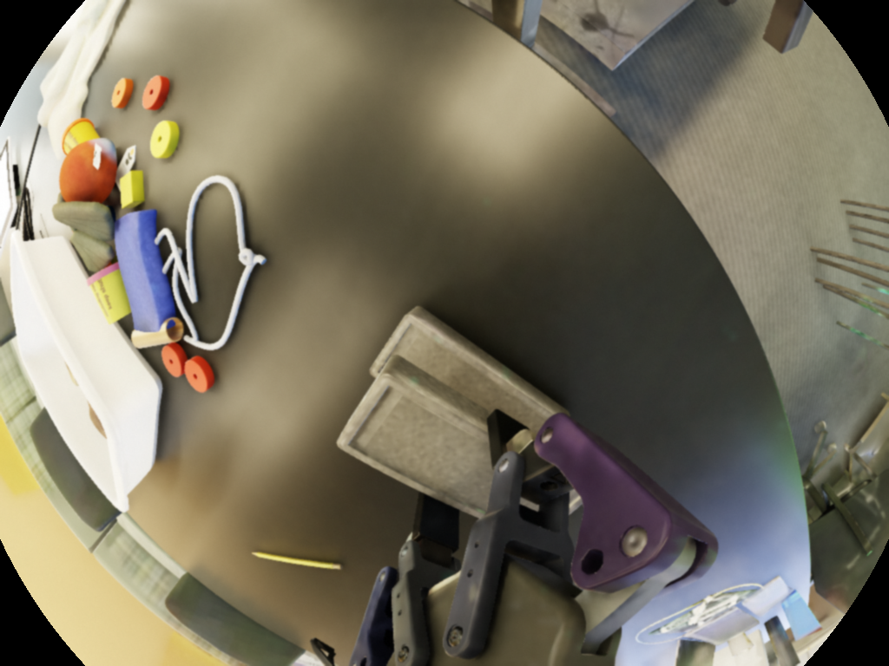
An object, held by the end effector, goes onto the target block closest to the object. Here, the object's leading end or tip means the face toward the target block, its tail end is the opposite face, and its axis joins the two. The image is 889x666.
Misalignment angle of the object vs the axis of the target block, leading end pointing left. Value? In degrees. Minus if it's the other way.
+7
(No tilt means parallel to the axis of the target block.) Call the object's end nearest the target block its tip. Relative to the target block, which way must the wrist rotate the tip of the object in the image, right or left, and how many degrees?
Right, 7 degrees
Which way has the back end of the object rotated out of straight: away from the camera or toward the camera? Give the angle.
Toward the camera, 2°
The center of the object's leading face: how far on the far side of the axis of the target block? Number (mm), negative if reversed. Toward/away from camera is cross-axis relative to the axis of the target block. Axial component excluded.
+10
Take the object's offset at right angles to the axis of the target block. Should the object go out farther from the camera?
No
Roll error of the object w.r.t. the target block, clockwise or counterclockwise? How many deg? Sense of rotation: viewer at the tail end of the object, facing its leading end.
0°
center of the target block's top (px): [474, 405]
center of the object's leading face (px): [472, 444]
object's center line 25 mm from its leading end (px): [474, 475]
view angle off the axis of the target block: 32°
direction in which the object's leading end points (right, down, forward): [0.02, -0.32, 0.95]
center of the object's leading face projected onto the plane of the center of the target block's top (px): [475, 419]
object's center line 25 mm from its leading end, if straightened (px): [467, 476]
